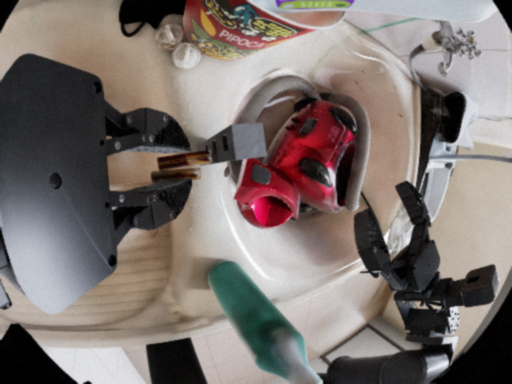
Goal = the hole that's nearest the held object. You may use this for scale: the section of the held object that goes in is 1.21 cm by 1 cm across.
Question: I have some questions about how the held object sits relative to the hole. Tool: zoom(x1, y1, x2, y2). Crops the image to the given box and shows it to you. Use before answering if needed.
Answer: zoom(150, 120, 250, 220)
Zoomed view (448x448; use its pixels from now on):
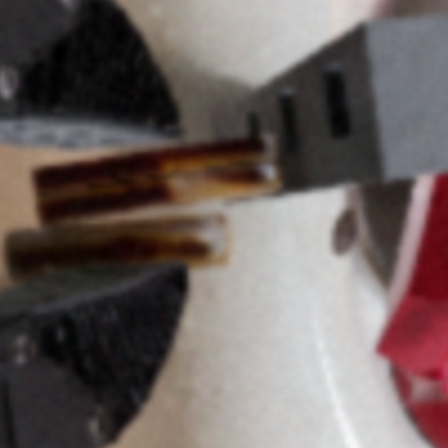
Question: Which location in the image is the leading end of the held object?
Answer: (274, 163)
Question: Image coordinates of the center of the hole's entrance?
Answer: (289, 121)
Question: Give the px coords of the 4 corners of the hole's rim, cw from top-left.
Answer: (278, 95), (291, 88), (299, 150), (286, 154)
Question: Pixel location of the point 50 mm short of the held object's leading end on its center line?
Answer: (51, 195)
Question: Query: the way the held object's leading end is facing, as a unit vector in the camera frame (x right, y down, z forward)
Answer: [0.90, -0.17, 0.41]
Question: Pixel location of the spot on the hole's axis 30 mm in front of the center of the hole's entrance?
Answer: (152, 140)
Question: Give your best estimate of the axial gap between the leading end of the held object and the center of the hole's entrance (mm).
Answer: 2.5 mm
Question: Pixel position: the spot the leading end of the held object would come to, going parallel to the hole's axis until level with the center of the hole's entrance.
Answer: (285, 162)
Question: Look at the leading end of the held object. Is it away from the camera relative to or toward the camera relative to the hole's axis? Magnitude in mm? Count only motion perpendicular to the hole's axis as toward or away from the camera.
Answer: Hard to tell from this view: somewhere between 5.0 mm toward and 11.0 mm away. A closer look or another angle would help.
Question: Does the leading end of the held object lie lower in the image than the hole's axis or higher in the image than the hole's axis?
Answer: lower
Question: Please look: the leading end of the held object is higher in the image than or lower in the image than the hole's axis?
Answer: lower
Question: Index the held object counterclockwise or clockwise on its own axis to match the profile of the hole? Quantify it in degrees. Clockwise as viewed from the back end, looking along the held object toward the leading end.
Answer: Unclear from this view: probably between 28° clockwise and 11° counterclockwise. I'd look again from closer, or from another side.
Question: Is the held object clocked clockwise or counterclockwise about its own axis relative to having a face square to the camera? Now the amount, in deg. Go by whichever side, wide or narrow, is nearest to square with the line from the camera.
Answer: Unclear from this view: probably between 22° clockwise and 17° counterclockwise. I'd look again from closer, or from another side.
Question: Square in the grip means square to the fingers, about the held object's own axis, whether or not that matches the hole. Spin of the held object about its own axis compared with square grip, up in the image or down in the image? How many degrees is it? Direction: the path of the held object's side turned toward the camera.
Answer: Unclear from this view: probably between 16° up and 23° down. I'd look again from closer, or from another side.
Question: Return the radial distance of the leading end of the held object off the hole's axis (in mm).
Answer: 11.5 mm
